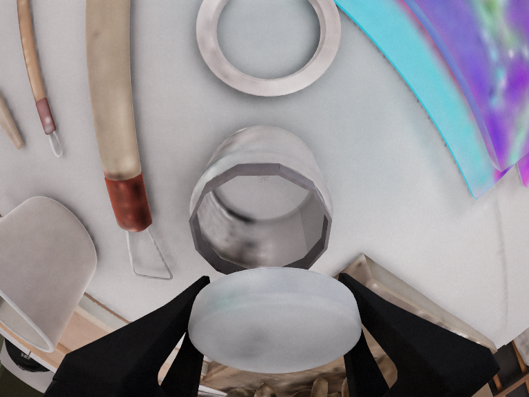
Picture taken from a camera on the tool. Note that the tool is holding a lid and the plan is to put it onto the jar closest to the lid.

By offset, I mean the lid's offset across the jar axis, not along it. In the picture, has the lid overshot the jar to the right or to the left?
It has overshot to the right.

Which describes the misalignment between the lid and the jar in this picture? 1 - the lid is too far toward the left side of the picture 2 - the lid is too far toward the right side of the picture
2

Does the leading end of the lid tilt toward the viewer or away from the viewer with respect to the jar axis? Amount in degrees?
1° toward

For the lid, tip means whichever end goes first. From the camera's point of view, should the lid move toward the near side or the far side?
Toward the near side.

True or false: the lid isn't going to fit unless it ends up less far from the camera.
True

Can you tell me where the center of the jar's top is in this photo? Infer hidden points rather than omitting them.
(260, 236)

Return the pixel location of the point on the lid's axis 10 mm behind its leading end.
(275, 345)

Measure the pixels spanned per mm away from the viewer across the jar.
2.1

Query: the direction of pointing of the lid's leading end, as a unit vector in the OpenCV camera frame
[0.02, -0.52, 0.86]

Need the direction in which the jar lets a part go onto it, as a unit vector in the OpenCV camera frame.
[0.02, -0.51, 0.86]

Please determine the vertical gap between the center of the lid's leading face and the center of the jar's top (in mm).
22.9

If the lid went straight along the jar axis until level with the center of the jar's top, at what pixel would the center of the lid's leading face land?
(274, 276)

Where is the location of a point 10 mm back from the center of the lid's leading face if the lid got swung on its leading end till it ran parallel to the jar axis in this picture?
(275, 345)
